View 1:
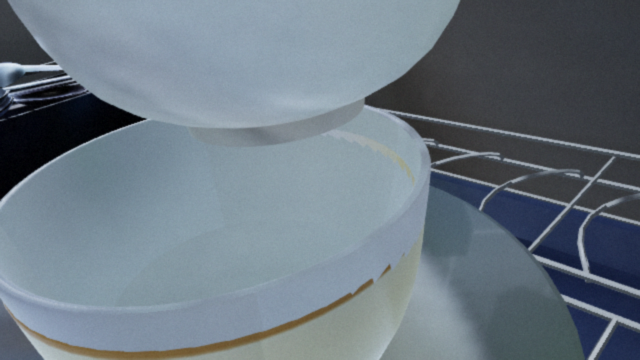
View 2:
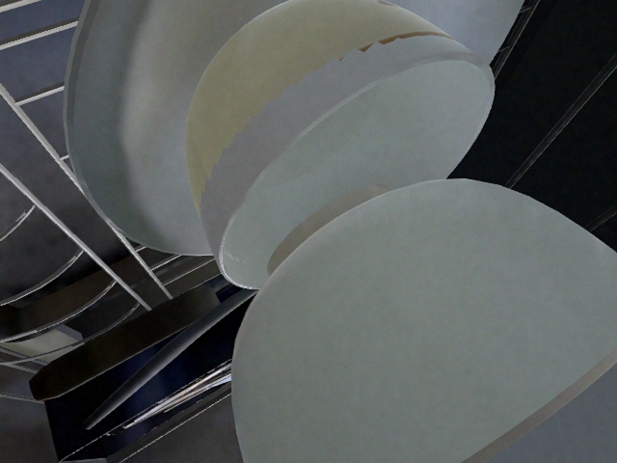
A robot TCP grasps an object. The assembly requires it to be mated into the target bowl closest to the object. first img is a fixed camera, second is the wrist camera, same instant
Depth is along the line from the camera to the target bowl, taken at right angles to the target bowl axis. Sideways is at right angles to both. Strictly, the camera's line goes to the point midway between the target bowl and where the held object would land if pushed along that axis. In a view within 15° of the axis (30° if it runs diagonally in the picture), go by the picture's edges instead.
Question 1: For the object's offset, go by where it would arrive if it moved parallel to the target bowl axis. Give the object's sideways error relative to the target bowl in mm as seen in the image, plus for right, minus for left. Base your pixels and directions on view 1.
+19.4 mm
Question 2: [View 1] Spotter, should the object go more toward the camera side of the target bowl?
Yes
